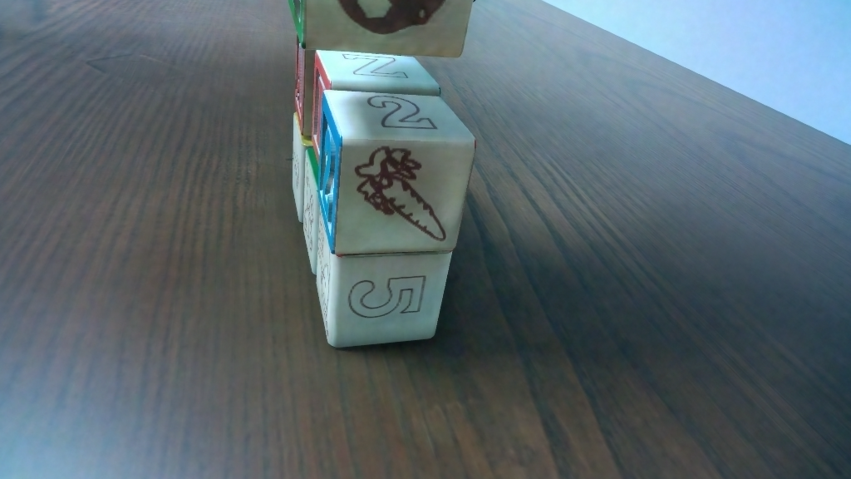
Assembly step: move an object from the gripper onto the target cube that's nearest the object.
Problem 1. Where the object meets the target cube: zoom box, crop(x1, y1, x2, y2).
crop(160, 0, 580, 420)
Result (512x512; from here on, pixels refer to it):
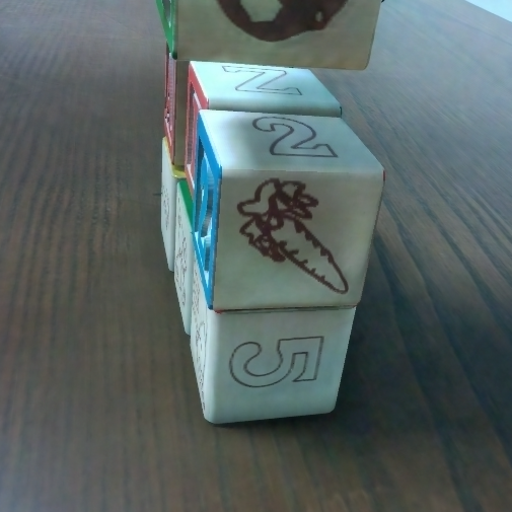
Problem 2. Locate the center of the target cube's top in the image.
[287, 136]
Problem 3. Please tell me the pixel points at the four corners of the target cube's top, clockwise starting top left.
[197, 105], [341, 114], [389, 170], [217, 164]
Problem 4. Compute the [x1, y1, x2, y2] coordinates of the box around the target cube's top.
[197, 105, 389, 170]
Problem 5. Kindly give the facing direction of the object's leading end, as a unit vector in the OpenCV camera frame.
[-0.16, 0.78, 0.61]
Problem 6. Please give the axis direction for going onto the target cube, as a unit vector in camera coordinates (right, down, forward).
[-0.15, 0.83, 0.54]
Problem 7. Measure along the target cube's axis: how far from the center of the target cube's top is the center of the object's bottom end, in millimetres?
17.1 mm
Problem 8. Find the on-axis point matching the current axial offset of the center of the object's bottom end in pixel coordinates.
[299, 41]
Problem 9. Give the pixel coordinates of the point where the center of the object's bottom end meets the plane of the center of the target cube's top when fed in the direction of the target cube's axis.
[246, 134]
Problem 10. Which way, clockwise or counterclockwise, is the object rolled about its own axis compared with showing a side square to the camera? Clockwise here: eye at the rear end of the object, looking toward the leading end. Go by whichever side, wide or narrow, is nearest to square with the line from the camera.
counterclockwise
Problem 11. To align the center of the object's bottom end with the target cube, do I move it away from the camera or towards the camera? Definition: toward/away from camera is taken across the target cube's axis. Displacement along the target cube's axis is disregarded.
away
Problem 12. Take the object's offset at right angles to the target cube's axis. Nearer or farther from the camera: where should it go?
farther
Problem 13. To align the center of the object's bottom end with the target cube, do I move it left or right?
right
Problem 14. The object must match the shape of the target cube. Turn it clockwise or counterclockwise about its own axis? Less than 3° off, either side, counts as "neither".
neither
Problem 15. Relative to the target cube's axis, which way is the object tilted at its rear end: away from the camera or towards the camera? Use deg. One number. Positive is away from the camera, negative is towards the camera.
-5
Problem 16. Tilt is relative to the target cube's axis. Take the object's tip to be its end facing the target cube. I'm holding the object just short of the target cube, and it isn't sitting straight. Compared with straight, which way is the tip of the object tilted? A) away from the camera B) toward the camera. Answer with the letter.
A
